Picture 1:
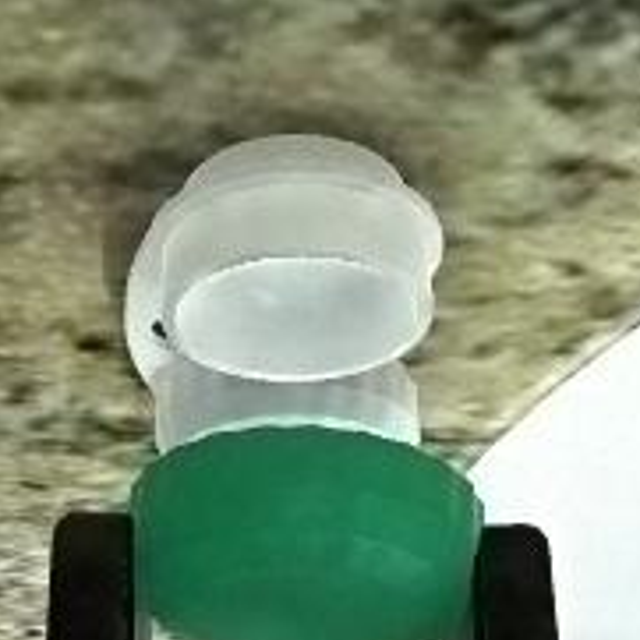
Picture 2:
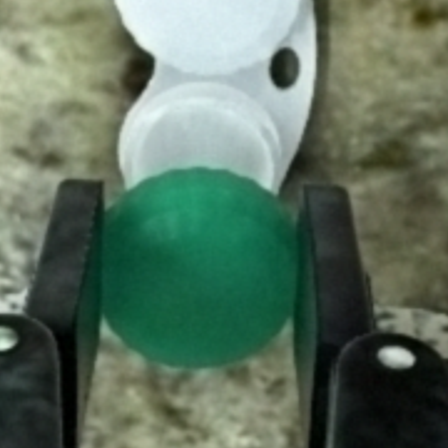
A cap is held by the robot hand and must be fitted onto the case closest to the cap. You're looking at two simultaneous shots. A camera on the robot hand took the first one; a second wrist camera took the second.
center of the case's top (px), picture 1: [297, 321]
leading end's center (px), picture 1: [306, 514]
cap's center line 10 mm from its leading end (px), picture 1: [301, 617]
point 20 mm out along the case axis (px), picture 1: [302, 511]
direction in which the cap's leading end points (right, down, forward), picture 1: [0.04, -0.85, 0.52]
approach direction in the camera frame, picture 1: [-0.03, -0.91, 0.42]
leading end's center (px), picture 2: [195, 255]
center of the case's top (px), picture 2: [202, 171]
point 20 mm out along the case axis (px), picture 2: [198, 226]
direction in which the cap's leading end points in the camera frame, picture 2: [-0.03, -0.43, 0.90]
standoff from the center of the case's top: 22 mm
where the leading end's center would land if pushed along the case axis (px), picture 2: [199, 193]
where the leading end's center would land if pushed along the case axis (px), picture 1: [300, 300]
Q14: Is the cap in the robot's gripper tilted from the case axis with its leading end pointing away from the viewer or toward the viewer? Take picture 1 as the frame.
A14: away
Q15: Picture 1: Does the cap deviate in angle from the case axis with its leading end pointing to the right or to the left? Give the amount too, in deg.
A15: 4.1 degrees right
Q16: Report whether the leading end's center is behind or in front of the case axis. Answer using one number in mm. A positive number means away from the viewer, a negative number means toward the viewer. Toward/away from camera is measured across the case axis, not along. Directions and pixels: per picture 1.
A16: -4
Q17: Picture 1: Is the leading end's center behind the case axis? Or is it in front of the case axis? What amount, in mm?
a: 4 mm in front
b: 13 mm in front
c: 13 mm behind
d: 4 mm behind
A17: a
